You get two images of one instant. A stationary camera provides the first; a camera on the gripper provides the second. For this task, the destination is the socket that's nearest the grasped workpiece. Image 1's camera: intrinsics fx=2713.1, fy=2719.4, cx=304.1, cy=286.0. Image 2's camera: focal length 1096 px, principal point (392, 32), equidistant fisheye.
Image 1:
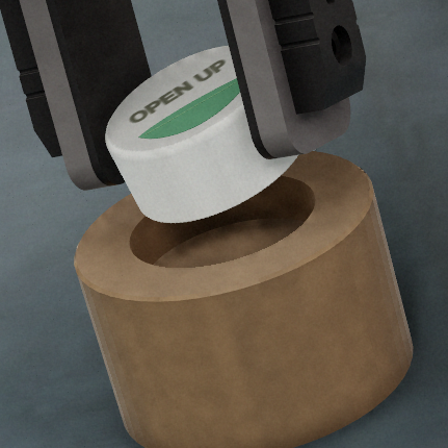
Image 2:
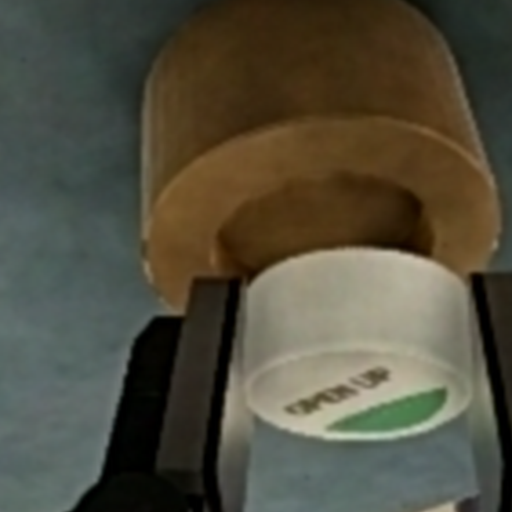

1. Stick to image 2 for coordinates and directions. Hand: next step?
Tilt the grasped workpiece's rear end 8.7° right and 8.2° to the near side, pivoting on its leading end. Shift the grasped workpiece 3 mm left and 1 mm to the near side. Then push it straight in.
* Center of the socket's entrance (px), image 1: (222, 220)
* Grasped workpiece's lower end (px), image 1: (222, 164)
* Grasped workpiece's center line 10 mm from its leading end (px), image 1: (196, 116)
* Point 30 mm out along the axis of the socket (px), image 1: (176, 57)
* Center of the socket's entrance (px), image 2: (324, 251)
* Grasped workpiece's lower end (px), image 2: (357, 307)
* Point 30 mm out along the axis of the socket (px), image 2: (354, 429)
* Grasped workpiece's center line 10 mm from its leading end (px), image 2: (357, 372)
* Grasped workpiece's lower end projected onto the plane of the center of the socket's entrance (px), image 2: (347, 250)
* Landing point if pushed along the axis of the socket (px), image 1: (238, 220)
